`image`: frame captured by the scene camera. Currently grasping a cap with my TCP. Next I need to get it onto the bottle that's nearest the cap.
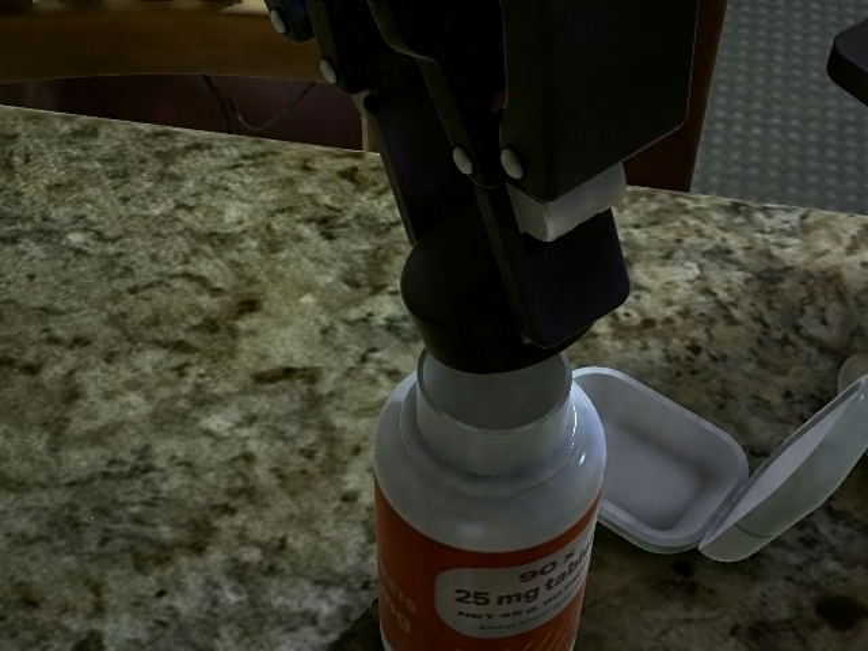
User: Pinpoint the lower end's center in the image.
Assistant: (515, 304)
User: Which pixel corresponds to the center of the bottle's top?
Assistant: (494, 372)
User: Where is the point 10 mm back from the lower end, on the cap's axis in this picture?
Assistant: (499, 267)
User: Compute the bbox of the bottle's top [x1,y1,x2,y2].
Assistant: [416, 314, 572, 435]
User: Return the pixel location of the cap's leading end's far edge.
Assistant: (523, 242)
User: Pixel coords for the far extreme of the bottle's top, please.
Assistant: (498, 314)
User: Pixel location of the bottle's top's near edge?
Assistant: (489, 435)
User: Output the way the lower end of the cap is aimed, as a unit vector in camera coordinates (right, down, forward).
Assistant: [0.34, 0.72, 0.61]
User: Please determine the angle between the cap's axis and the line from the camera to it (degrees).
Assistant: 52°
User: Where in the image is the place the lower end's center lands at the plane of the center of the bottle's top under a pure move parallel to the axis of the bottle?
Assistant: (512, 343)
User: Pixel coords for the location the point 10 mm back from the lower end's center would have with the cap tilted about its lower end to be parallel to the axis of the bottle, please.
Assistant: (518, 270)
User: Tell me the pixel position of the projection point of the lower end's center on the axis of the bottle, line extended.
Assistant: (496, 334)
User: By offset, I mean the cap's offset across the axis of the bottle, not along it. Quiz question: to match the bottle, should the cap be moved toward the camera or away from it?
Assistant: Toward it
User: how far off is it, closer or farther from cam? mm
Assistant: farther, 8.2 mm
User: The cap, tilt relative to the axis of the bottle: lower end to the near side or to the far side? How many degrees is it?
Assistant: near side, 7°
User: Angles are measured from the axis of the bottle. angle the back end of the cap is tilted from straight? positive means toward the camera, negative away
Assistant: -7°
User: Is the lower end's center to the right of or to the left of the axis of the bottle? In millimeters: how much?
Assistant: right, 3.3 mm
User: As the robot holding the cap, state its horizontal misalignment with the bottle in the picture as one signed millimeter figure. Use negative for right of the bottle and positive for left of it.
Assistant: -3.3 mm
